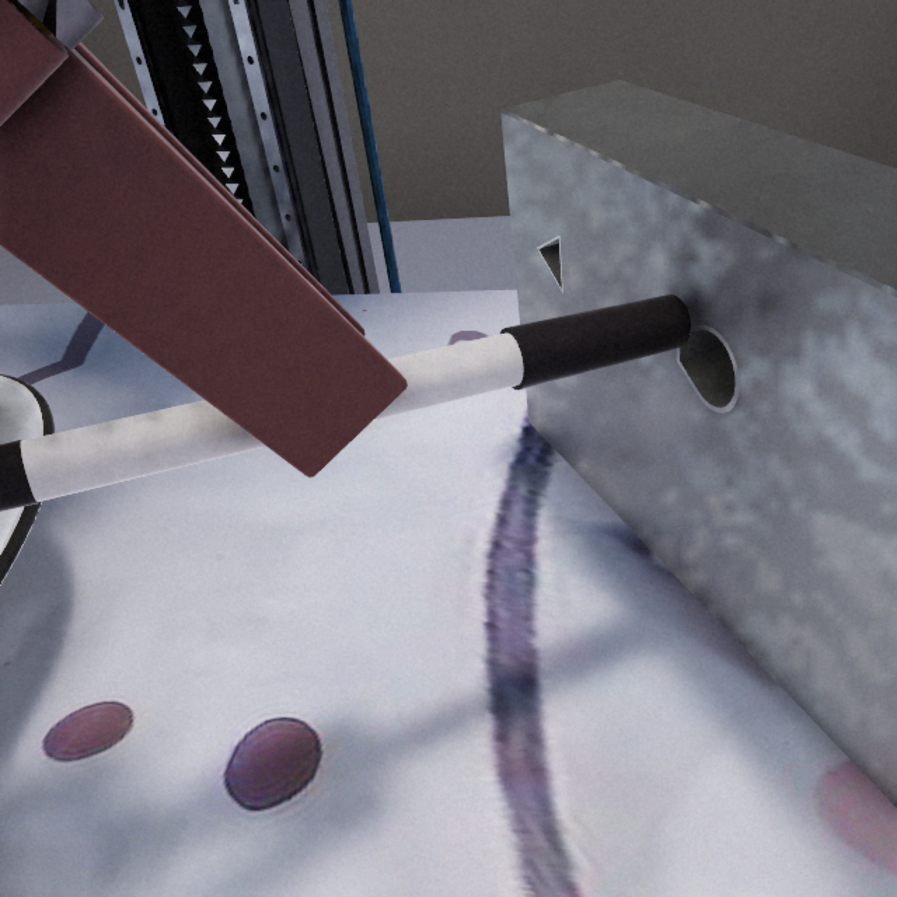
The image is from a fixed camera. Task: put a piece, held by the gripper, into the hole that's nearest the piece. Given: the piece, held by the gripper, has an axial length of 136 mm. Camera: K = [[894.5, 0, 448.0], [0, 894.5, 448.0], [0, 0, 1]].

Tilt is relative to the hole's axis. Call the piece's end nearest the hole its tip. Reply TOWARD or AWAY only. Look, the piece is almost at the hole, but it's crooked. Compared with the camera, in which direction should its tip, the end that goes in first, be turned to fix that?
TOWARD
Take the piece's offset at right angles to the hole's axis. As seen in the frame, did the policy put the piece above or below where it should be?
Above
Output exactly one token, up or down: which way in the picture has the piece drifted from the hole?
up
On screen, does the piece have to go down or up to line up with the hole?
Down
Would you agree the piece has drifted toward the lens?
No
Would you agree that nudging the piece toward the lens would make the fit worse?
No
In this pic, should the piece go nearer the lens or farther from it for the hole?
Nearer
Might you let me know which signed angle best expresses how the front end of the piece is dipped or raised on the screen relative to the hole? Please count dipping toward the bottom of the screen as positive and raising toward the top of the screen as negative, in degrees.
+4.2°
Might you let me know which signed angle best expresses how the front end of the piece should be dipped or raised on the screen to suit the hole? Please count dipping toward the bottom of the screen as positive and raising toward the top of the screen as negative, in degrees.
-4.2°
